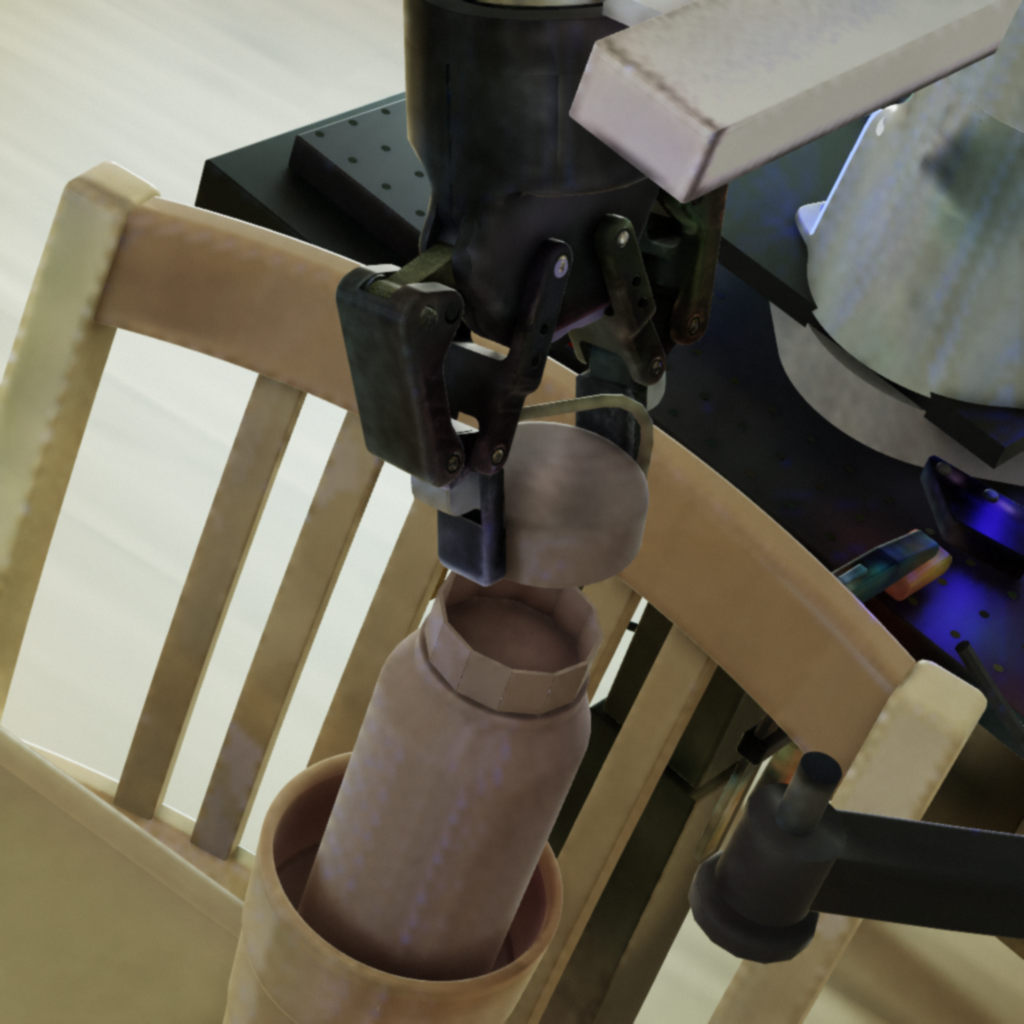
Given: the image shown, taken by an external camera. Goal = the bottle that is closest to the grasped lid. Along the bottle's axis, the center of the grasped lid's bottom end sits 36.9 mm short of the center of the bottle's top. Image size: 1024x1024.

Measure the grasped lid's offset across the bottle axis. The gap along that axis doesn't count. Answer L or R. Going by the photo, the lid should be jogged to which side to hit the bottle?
R

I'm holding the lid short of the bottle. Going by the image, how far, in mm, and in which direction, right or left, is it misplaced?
3 mm, left

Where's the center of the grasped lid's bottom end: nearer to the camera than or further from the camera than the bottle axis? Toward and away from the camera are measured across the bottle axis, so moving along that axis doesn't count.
nearer

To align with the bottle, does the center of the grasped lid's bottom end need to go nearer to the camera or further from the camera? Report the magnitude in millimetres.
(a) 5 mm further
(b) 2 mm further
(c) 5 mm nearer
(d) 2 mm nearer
b

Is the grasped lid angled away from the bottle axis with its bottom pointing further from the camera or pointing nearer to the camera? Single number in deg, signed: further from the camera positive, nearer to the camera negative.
-1

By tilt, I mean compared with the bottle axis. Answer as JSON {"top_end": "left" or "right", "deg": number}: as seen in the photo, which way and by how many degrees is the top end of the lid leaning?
{"top_end": "left", "deg": 10}

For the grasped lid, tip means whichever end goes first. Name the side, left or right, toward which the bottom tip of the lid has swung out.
right

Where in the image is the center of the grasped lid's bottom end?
(543, 526)

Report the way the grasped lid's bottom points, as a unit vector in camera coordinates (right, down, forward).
[-0.11, 0.79, 0.60]

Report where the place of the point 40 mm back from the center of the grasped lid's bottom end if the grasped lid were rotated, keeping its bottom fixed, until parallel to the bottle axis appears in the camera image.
(582, 426)
